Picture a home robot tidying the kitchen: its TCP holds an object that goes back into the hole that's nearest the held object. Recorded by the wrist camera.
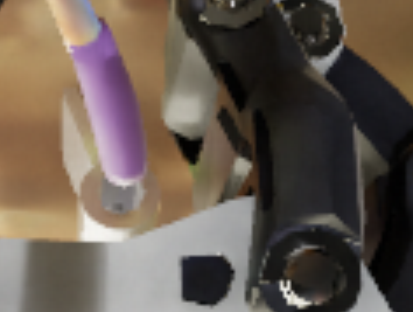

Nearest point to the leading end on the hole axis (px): [124, 158]
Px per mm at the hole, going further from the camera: 2.9
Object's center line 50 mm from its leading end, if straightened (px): [137, 60]
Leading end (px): [125, 166]
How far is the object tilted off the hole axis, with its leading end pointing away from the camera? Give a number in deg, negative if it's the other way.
3
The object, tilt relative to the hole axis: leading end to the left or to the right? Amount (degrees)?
Right, 8°
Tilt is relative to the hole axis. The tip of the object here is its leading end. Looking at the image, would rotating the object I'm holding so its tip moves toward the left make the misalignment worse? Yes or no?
No
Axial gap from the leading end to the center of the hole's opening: 21.5 mm
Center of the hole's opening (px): [120, 192]
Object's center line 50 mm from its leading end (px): [106, 66]
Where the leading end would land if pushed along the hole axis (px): [121, 200]
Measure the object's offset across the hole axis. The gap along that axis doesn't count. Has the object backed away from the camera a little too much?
No
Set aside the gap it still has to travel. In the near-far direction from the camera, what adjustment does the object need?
Move it farther from the camera.
